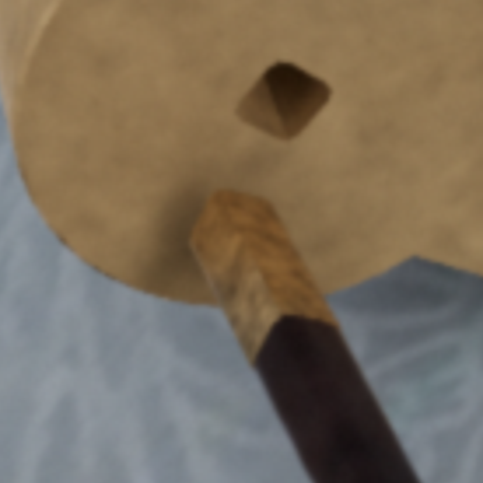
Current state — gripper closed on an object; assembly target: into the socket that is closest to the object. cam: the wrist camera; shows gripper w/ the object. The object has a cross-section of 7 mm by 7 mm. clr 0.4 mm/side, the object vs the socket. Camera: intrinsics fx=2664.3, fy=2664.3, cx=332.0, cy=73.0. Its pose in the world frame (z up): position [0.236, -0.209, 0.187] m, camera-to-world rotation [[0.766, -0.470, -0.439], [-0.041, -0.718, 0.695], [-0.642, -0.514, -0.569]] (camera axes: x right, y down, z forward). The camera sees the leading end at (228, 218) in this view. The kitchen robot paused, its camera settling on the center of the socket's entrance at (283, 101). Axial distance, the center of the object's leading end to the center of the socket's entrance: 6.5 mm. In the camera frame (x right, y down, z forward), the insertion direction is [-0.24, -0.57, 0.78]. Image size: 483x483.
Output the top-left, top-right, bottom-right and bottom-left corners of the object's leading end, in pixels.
(212, 180), (275, 196), (245, 256), (181, 240)
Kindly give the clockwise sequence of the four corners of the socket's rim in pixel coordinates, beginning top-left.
(278, 56), (338, 89), (289, 145), (228, 113)
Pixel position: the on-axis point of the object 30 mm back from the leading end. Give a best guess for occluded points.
(324, 402)
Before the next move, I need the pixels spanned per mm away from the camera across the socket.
8.1
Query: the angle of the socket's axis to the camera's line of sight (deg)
38 degrees
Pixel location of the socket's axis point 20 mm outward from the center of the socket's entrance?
(333, 229)
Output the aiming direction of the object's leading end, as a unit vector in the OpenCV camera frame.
[-0.31, -0.49, 0.82]
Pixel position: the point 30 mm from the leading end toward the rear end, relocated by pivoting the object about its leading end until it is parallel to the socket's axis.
(300, 430)
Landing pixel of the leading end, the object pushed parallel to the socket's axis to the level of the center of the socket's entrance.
(215, 177)
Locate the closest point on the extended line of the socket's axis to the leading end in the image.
(299, 141)
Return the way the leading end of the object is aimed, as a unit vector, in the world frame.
[-0.37, 0.93, -0.02]
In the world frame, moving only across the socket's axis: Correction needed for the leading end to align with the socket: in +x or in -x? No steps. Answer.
+x
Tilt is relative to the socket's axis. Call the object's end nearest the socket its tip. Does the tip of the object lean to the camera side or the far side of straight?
It leans to the far side, by 4°.
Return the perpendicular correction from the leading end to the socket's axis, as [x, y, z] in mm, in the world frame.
[10.2, 2.7, 1.4]
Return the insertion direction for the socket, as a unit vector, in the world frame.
[-0.26, 0.97, 0.00]
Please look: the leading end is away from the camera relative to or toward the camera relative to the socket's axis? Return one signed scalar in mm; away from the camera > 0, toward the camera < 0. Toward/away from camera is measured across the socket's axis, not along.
+6.0
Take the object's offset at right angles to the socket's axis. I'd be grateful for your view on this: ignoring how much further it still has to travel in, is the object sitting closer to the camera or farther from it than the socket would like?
farther
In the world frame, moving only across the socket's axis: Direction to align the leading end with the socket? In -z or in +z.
+z
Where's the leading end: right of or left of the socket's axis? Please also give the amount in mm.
left, 8.8 mm
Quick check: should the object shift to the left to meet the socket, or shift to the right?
It should shift to the right.
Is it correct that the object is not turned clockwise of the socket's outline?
Yes
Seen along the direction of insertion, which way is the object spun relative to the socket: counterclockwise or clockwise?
It's spun counterclockwise.
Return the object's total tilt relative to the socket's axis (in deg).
7 degrees
